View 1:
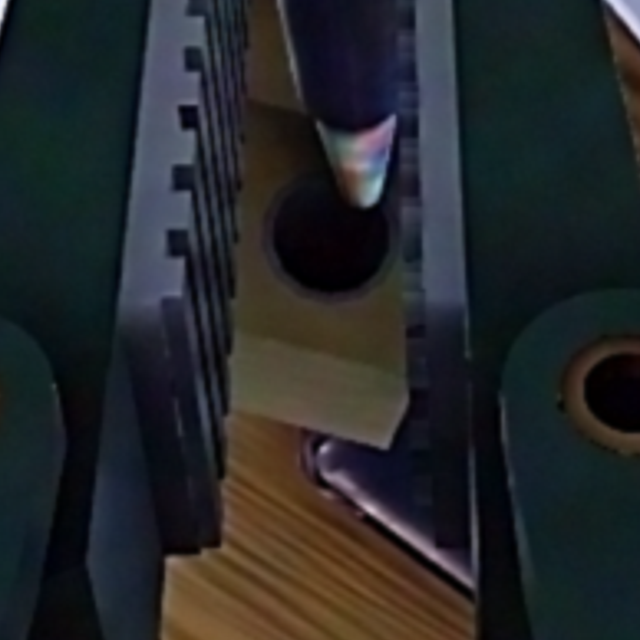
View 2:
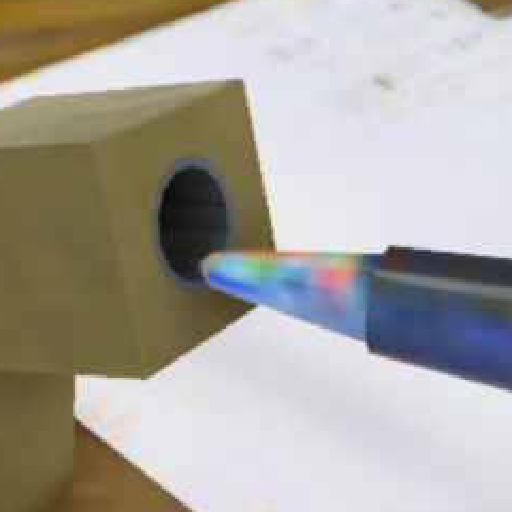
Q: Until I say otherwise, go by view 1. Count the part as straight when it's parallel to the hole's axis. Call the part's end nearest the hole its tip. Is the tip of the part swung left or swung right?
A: It's swung right.
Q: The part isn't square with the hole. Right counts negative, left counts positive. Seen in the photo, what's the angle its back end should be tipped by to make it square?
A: -11°
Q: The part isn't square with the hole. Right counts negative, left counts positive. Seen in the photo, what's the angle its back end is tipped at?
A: 11°
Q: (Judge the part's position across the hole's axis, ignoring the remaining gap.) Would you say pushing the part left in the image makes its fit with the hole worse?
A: No
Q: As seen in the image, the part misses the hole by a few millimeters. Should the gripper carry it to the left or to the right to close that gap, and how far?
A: To the left, 2.2 mm
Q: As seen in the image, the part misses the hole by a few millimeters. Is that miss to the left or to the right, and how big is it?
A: To the right, 2.2 mm
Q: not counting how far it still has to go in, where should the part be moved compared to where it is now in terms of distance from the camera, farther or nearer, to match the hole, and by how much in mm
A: nearer, 3.6 mm
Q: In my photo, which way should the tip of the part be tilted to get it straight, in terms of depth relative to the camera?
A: Away from the camera
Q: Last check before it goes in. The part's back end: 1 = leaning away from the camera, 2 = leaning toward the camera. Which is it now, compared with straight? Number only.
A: 1
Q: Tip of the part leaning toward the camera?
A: Yes
